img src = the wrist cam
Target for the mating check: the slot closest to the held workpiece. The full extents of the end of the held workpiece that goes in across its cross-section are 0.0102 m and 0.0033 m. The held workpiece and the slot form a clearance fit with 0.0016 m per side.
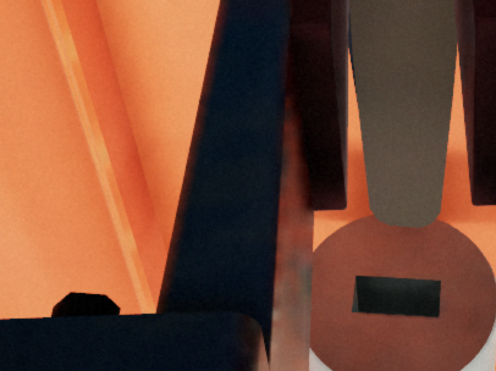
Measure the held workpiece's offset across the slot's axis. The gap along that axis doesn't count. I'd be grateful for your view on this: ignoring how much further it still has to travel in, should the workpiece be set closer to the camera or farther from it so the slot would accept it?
farther

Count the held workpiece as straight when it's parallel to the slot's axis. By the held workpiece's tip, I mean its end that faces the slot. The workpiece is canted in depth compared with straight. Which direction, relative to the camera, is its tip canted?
Away from the camera

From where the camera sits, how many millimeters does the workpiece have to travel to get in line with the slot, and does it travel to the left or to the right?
1.7 mm, to the left
